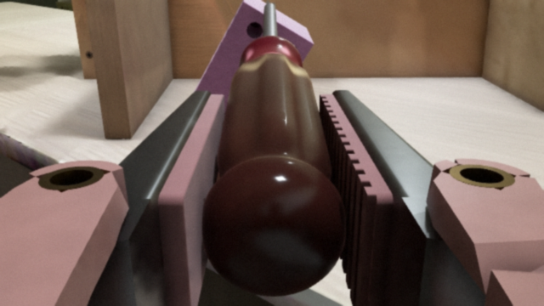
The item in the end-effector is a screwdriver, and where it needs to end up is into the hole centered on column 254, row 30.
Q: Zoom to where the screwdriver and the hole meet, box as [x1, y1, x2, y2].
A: [230, 0, 330, 100]
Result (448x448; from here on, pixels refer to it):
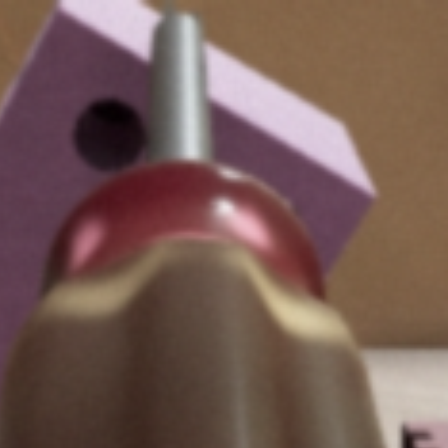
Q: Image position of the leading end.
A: (177, 23)
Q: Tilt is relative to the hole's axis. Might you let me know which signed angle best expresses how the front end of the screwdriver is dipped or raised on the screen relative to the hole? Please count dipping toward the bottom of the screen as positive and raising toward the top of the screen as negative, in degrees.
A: -3.9°
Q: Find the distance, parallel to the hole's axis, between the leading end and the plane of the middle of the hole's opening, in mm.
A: Can't tell exactly when looking along the axis: probably 8 to 36 mm. A look from the side would help.
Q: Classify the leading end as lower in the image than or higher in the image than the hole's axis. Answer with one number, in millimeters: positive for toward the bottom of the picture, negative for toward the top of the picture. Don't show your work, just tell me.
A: -15.2
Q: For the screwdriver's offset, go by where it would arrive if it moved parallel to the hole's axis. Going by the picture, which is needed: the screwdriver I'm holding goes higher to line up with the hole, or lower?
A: lower
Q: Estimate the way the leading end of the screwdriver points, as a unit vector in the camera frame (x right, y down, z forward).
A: [-0.01, -0.47, 0.88]
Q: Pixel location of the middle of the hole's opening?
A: (109, 136)
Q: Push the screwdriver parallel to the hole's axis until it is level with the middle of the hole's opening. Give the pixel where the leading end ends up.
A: (176, 8)
